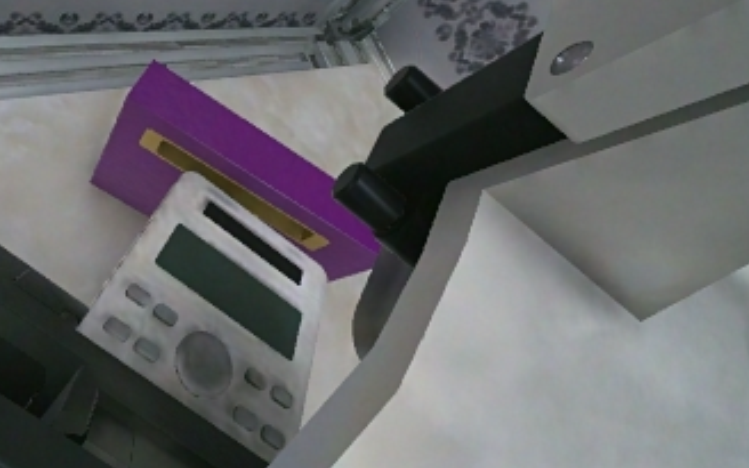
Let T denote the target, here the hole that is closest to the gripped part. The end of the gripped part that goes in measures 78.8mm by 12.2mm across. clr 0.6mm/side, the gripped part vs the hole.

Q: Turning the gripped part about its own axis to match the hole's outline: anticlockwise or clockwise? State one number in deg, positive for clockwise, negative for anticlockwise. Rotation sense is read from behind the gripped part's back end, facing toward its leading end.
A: 0
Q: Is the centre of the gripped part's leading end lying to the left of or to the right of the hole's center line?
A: right
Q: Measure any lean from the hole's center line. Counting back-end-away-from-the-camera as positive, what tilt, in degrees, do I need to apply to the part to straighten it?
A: 20 degrees
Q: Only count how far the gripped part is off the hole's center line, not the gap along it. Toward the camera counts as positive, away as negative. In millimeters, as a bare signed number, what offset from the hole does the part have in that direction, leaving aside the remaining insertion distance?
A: -5.9
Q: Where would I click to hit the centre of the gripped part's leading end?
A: (253, 226)
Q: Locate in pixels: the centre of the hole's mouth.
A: (236, 193)
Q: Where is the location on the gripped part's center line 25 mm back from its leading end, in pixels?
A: (237, 265)
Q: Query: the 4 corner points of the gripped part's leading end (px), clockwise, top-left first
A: (194, 168), (326, 268), (308, 280), (181, 184)
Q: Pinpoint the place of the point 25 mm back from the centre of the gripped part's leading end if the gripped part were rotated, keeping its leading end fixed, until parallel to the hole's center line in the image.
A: (233, 276)
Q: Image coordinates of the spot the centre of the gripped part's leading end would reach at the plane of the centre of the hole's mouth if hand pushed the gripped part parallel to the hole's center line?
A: (259, 211)
